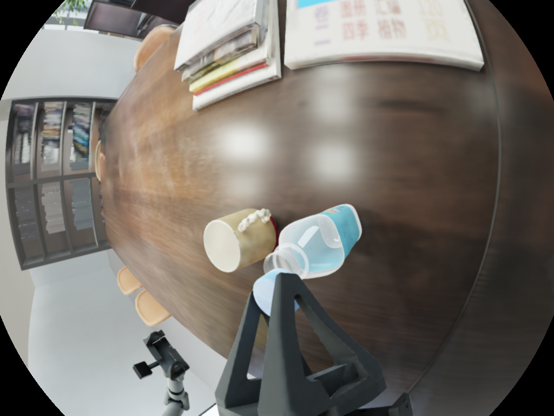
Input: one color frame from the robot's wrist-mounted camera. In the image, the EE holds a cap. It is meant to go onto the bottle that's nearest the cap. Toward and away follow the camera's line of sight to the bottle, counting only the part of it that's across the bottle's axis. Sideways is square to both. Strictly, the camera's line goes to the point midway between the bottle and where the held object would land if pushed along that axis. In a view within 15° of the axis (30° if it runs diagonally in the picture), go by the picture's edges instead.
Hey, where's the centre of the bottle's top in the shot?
[278, 271]
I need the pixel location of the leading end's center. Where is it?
[285, 288]
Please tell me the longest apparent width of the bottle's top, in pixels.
37
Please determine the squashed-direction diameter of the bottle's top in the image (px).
28
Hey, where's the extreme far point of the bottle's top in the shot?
[267, 279]
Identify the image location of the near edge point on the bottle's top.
[289, 261]
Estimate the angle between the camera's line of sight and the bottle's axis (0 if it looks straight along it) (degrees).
42
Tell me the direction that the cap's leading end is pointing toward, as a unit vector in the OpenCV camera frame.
[0.59, -0.18, 0.79]
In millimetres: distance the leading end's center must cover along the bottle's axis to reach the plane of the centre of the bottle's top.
9 mm
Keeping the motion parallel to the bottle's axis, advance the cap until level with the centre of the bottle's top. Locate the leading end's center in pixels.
[292, 282]
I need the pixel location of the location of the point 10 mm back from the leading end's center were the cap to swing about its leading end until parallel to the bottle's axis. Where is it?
[276, 295]
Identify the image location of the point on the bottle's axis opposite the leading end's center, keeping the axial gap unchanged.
[270, 276]
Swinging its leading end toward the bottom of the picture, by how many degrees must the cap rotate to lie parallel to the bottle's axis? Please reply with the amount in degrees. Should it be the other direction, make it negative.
0
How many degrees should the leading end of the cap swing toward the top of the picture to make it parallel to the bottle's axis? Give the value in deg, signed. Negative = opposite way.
0
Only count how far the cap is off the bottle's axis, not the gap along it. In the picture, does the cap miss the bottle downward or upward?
It misses downward in the picture.
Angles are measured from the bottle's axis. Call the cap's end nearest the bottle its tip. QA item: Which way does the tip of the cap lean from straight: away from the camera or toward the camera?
The tip leans 4° toward the camera.
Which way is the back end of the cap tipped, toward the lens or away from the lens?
Away from the lens
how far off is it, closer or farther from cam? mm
closer, 4 mm
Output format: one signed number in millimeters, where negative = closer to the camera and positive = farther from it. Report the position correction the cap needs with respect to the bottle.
4
